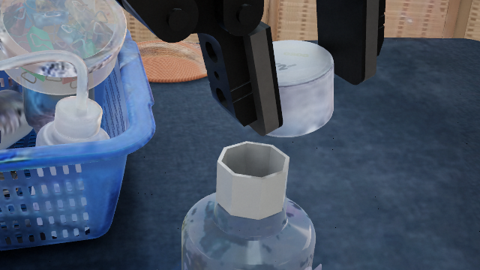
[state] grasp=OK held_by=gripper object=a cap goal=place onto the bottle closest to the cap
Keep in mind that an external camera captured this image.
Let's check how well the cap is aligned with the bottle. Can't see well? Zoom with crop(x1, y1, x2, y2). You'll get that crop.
crop(180, 0, 400, 220)
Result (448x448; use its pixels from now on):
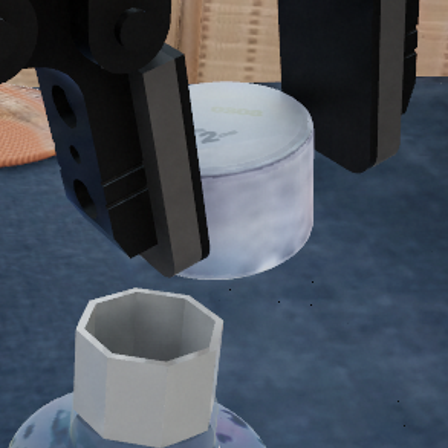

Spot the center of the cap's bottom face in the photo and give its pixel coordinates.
(219, 228)

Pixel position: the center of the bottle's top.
(151, 323)

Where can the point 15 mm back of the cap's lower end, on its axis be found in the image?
(215, 156)

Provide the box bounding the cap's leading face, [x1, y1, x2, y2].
[129, 180, 312, 283]

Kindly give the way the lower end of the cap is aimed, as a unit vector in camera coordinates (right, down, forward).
[0.11, 0.80, 0.59]

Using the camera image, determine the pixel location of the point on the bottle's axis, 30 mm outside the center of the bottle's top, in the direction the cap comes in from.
(163, 173)

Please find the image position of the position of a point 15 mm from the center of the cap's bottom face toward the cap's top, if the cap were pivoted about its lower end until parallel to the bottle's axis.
(228, 151)

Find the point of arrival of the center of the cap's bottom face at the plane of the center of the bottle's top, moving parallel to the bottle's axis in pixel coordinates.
(210, 311)

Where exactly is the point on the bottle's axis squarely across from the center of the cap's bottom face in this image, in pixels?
(158, 239)

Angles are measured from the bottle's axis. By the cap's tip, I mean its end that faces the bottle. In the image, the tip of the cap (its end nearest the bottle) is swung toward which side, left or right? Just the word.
right

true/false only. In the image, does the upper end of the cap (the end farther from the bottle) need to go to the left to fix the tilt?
false

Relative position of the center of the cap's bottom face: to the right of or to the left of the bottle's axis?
Right

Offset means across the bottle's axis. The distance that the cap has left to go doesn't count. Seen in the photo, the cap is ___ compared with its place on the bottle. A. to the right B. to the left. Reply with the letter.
A

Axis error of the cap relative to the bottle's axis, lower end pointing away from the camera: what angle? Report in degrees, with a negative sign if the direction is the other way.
+8

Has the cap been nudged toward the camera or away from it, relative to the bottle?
Away from it

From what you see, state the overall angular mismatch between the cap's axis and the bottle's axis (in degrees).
11
